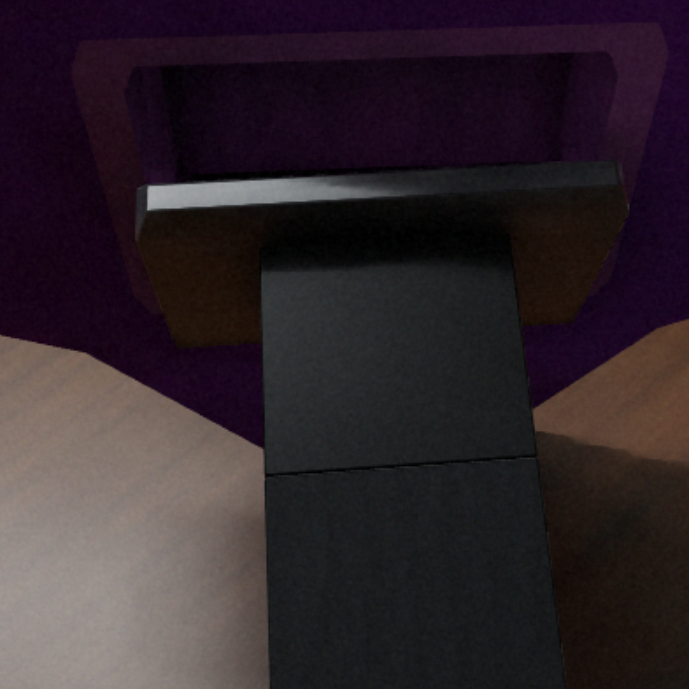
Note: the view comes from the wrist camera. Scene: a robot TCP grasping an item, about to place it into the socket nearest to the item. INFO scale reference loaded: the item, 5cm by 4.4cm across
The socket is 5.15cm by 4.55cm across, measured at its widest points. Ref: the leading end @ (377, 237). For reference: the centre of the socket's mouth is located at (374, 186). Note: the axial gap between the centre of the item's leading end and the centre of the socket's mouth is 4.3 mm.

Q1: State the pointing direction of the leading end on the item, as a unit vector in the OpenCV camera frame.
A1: [-0.08, -0.87, 0.49]
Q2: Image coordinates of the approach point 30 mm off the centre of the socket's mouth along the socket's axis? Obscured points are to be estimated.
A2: (385, 434)
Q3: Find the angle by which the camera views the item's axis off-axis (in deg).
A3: 68.9 deg
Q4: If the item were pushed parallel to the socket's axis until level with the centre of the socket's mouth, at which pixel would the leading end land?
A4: (376, 206)
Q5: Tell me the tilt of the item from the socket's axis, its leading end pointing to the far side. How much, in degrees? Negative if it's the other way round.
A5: -11.4
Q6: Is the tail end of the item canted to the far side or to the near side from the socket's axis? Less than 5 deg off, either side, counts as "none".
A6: Far side
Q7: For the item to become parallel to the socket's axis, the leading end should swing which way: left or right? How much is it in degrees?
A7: Right, 1.3 deg
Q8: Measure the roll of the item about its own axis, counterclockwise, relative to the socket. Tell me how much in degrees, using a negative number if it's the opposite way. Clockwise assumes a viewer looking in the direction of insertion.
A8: -0.9
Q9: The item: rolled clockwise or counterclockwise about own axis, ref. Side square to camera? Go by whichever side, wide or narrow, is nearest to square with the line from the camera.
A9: Clockwise
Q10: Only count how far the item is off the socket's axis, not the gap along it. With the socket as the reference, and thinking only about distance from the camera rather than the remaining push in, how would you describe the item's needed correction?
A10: Closer to the camera
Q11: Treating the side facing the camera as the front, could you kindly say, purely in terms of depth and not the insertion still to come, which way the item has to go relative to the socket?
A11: Toward the front
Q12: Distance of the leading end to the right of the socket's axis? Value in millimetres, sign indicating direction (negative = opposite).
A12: 0.2
